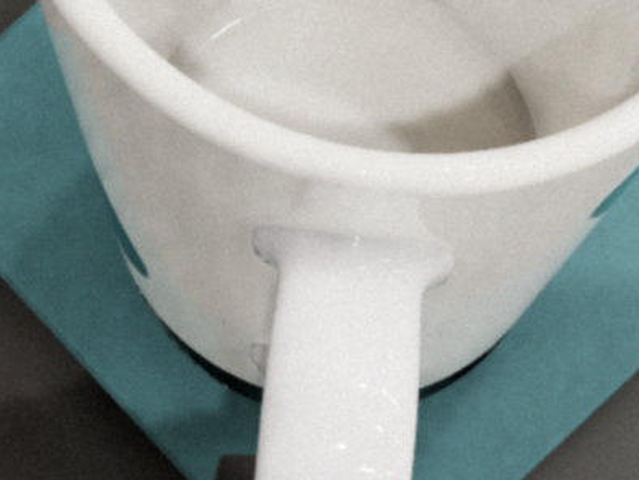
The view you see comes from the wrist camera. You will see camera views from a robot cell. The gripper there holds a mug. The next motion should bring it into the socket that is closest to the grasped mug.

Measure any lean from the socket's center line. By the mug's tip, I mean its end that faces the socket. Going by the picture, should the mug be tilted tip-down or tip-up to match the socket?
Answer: tip-up
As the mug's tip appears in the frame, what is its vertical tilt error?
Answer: Tip tilted down
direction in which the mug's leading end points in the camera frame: [-0.11, 0.22, 0.97]
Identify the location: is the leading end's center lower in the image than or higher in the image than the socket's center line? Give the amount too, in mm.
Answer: 0 mm
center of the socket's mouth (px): (336, 200)
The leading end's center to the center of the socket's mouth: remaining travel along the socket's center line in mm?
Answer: Unclear when looking along the axis: roughly 0 to 26 mm. A look from the side would settle it.
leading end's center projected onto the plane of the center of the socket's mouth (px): (340, 198)
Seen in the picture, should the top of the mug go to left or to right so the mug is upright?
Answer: left
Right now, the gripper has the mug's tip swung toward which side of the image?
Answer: Left
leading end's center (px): (338, 183)
